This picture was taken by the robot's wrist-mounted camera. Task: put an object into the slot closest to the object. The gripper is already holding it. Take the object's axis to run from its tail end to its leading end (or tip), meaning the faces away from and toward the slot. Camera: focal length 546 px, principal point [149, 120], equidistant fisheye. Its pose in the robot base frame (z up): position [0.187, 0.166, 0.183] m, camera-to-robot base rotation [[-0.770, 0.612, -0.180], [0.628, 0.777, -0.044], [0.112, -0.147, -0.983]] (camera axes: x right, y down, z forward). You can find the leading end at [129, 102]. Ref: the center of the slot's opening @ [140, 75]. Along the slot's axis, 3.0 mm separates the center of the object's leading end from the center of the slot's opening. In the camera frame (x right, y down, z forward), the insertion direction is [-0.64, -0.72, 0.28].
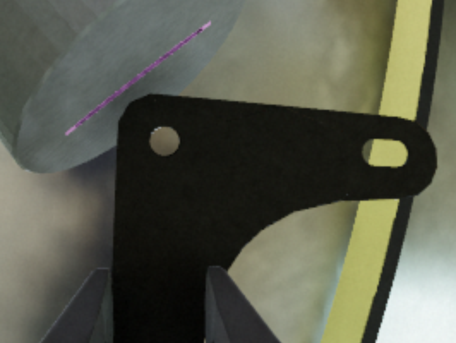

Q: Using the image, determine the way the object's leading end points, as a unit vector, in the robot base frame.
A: [0.03, -0.99, -0.13]
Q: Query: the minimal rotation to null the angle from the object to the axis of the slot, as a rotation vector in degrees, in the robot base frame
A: [6, 0, -2]
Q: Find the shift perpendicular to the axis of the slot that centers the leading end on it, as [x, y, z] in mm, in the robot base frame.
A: [-5.7, -0.3, 1.3]
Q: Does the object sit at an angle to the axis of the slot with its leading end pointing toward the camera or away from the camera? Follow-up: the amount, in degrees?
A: 7° toward
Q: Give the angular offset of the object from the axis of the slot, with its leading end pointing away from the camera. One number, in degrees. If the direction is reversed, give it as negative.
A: -7
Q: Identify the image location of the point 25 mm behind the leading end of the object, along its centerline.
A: [206, 187]
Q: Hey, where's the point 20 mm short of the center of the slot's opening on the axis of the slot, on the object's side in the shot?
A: [201, 141]
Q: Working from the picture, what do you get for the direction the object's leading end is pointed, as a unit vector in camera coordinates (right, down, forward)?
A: [-0.66, -0.73, 0.17]
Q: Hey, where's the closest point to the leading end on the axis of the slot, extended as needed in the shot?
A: [149, 84]
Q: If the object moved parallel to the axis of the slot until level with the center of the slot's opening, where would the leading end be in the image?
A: [121, 92]
